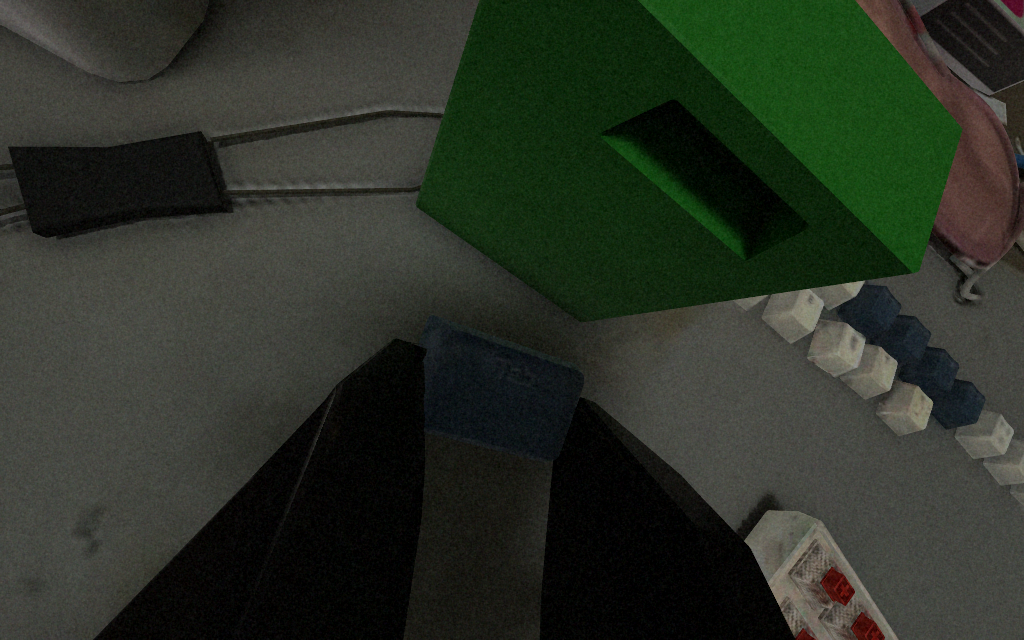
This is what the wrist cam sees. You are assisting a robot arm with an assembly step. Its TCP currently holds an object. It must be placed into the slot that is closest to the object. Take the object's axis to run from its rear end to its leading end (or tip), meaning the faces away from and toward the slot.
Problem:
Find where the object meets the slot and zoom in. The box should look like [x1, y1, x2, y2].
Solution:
[370, 0, 920, 550]
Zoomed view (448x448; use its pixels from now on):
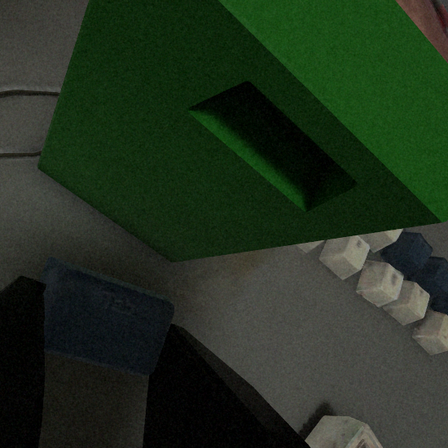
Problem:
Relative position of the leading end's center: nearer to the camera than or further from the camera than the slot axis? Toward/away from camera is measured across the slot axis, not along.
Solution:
Further
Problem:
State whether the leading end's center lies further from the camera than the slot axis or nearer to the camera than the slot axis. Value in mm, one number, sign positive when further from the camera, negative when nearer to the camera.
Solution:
14.9
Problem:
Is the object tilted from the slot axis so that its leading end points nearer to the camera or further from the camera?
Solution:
Nearer
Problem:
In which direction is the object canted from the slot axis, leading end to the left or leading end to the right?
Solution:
Left
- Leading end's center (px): (119, 280)
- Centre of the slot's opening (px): (274, 151)
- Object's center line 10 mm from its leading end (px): (101, 329)
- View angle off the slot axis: 49.5°
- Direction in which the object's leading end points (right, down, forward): [0.33, -0.94, 0.02]
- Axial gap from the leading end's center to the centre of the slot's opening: 28.8 mm
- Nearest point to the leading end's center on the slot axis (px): (200, 301)
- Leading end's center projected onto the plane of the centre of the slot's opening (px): (184, 166)
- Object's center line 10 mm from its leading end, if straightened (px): (93, 326)
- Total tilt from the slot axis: 16.6°
